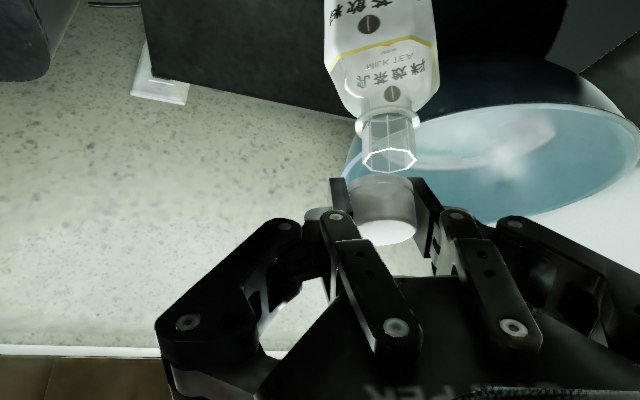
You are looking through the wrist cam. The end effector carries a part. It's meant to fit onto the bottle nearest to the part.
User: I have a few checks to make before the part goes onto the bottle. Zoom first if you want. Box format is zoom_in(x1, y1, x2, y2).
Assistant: zoom_in(280, 90, 460, 270)
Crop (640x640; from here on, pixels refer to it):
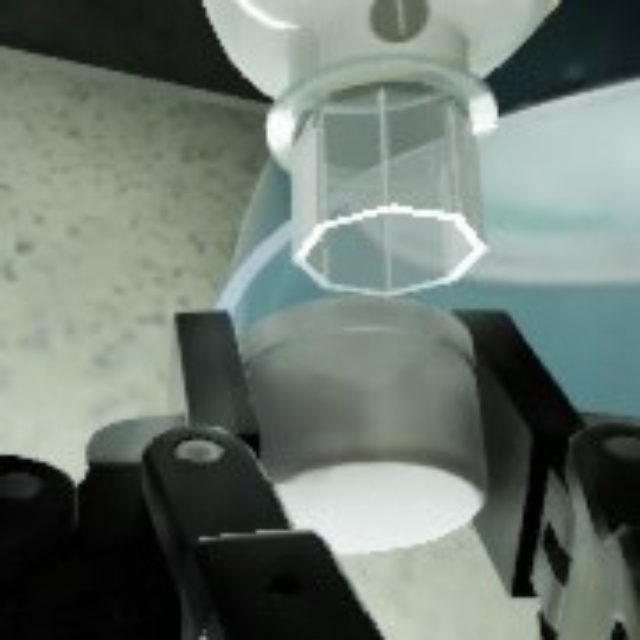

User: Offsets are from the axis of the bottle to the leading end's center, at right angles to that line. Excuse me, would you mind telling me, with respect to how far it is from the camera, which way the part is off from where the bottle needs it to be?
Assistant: Too near the camera

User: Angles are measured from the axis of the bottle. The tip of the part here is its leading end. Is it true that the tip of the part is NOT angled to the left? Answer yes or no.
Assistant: no

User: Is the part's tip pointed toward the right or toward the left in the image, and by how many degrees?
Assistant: Toward the left, 3°

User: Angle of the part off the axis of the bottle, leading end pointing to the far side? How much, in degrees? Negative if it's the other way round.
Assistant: +3
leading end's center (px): (347, 355)
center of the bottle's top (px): (388, 254)
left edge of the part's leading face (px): (225, 366)
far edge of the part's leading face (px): (351, 407)
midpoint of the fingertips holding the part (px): (333, 376)
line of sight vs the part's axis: 62°
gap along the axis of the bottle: 18.5 mm
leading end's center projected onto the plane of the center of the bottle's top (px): (342, 231)
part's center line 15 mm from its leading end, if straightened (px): (351, 463)
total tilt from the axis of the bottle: 4°
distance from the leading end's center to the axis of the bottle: 9.6 mm
